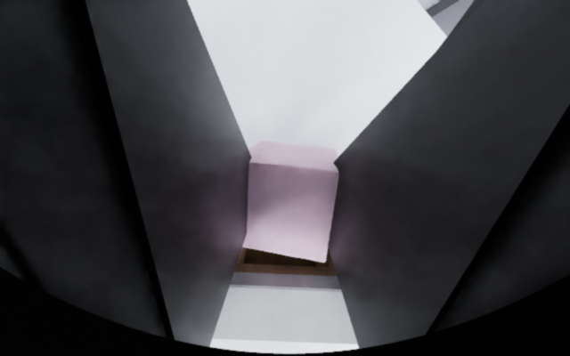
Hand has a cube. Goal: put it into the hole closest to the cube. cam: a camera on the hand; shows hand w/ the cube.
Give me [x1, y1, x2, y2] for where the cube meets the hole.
[160, 150, 350, 340]
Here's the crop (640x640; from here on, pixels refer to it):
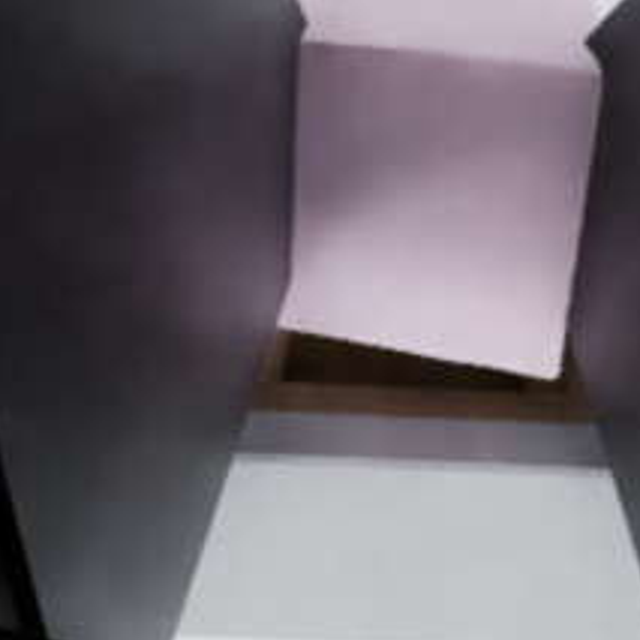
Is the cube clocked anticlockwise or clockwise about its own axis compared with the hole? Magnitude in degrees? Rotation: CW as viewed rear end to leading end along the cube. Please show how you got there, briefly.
Across its leading end, its midline runs from (294, 244) to (562, 290)
Matched to the hole, that would run from (287, 258) to (560, 275)
So it's rolled about 11° clockwise
Final answer: clockwise, 11 degrees
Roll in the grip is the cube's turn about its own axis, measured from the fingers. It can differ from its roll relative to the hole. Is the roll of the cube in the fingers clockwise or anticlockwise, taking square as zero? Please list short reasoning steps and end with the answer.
Across its leading end, its midline runs from (294, 244) to (562, 290)
Square in the fingers, that would run from (287, 258) to (560, 275)
So it's rolled about 11° clockwise
Final answer: clockwise
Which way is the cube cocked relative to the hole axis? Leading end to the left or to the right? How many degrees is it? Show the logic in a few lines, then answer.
Leading end at (424, 267)
30 mm back along its center line: (444, 43)
If it were straight, that would be at (440, 46)
The difference has a component of 4.0 px to the right
At about 8.85 px/mm, that's 4.0 / 8.85 = 0.5 mm
Its rear end leans asin(0.5 / 30) = 1° that way, so its leading end points to the left
Final answer: left, 1 degree
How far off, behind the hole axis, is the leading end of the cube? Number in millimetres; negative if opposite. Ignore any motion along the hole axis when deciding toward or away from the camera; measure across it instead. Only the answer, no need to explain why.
-0.5
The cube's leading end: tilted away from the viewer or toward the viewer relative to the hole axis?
toward
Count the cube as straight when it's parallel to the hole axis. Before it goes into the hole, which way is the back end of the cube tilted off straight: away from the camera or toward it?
The back end is tilted 2° away from the camera.
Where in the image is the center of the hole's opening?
(411, 286)
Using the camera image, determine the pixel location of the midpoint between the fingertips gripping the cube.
(421, 124)
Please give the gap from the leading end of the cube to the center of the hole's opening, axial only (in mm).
3.5 mm
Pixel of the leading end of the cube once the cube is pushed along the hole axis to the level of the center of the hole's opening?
(423, 289)
